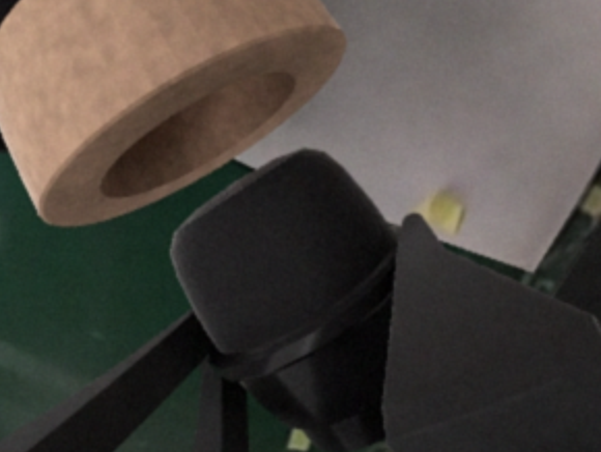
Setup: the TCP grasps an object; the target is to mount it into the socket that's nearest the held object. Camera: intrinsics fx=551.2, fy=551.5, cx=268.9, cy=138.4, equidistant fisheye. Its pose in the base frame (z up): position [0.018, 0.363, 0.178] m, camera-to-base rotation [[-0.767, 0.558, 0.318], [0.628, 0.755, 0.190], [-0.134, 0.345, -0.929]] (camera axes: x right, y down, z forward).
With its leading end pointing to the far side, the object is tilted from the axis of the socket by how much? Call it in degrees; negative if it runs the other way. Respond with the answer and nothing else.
-9

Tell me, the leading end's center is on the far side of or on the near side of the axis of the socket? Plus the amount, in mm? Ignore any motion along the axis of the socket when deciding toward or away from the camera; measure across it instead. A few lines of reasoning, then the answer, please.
Leading end at (234, 182), socket at (200, 139)
Gap along the axis ≈ 13.2 mm
Pushed straight in, it lands at (203, 131)
Its miss has a component of 5.8 px to the near side
Scale that way ≈ 1.16 px/mm
Offset = 5.8 / 1.16 = 5.0 mm
=> 5.0 mm to the near side

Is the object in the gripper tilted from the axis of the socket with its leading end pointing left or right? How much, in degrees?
2° left

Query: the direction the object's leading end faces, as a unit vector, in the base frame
[-0.03, -0.97, -0.25]

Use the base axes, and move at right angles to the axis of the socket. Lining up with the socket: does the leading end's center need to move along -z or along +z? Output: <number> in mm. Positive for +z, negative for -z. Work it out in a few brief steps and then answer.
Move right ≈ -1.4 mm, along [-0.91, 0.17, -0.39]
Move to the far side ≈ 4.9 mm, along [0.42, 0.36, -0.83]
z: -1.4 × -0.39 + 4.9 × -0.83 = -3.5 mm
=> -3.5

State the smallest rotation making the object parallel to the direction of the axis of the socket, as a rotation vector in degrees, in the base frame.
[9, -1, 2]

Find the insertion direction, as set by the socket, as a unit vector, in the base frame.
[0.00, -0.92, -0.39]

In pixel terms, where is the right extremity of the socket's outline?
(295, 82)

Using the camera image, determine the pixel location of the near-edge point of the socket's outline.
(181, 109)

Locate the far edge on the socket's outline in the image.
(213, 159)

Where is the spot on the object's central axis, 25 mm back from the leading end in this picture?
(298, 279)

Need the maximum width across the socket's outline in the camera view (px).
225

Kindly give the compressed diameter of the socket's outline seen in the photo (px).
59

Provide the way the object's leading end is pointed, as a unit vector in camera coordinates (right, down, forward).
[-0.55, -0.83, 0.04]

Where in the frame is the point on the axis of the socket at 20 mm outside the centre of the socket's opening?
(246, 215)
